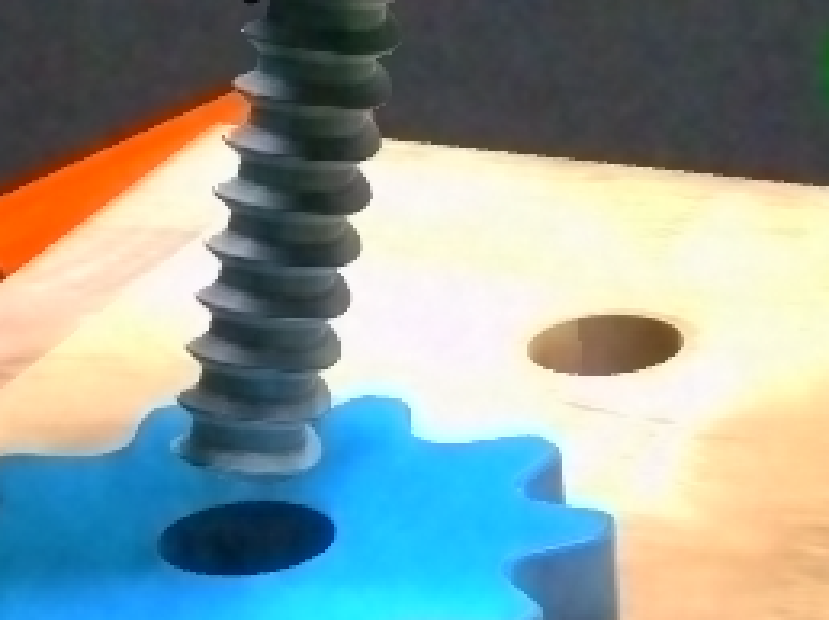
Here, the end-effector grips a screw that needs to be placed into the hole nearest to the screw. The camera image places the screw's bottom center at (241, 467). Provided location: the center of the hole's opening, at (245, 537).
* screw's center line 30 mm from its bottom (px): (313, 78)
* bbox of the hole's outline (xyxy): [157, 500, 334, 575]
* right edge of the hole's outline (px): (335, 528)
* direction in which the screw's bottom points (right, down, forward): [-0.17, 0.90, 0.39]
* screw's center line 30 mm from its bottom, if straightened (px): (205, 84)
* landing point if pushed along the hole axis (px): (247, 537)
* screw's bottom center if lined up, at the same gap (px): (239, 467)

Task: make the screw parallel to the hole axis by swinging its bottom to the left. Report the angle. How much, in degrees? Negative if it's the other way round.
-15

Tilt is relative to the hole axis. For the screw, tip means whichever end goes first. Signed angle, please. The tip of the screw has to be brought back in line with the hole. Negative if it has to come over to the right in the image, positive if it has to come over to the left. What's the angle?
-15°

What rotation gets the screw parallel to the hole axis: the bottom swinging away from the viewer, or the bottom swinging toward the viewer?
away
